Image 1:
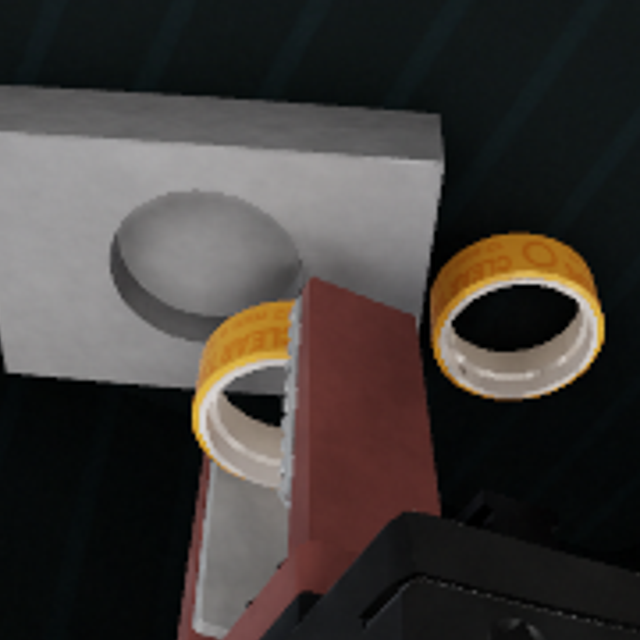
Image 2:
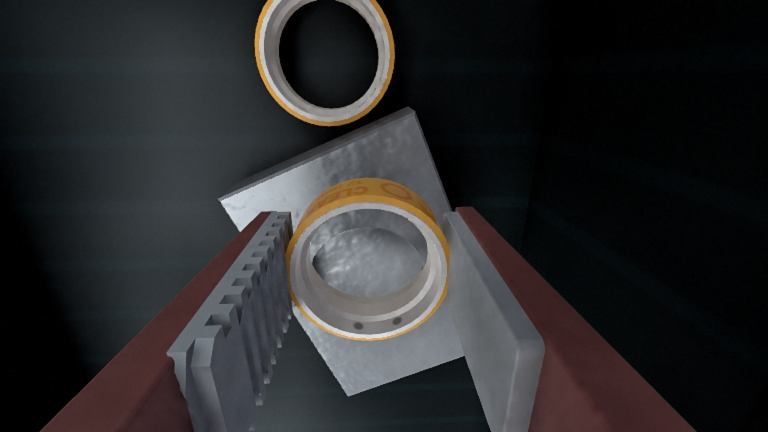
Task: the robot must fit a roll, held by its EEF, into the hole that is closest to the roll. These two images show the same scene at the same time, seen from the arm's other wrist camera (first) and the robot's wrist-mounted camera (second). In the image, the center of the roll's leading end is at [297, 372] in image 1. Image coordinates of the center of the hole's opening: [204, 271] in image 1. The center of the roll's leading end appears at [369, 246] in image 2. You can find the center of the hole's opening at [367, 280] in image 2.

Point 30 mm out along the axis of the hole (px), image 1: [182, 387]
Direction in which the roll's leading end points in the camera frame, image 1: [-0.03, -0.58, 0.81]
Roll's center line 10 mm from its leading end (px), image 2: [369, 267]
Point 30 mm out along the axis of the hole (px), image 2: [368, 354]
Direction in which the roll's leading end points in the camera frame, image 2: [-0.04, -0.38, 0.93]
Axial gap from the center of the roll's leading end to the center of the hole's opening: 16 mm
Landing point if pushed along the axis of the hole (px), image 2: [368, 219]
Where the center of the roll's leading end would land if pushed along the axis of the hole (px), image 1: [302, 313]

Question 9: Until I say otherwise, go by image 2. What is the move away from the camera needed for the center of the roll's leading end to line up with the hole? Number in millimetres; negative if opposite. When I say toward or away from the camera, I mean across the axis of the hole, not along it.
+20

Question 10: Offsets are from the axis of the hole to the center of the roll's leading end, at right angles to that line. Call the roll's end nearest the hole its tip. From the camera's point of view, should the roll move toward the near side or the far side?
Toward the far side.
